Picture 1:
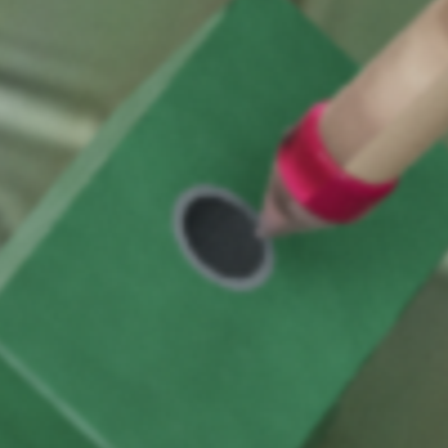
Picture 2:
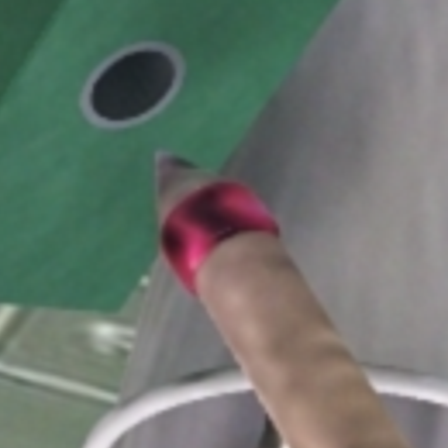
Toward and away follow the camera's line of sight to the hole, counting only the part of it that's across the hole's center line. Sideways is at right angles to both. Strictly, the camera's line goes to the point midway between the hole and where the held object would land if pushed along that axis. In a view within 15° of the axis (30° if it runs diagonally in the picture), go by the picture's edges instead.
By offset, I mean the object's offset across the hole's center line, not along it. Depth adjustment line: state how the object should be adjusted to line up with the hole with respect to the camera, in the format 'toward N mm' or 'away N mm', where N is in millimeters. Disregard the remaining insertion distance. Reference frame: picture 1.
away 3 mm
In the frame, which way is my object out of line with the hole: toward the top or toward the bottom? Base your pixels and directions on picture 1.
bottom
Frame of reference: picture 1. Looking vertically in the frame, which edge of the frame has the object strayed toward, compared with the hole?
The bottom edge
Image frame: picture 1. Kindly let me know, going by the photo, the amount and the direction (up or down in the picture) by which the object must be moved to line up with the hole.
Up, 2 mm
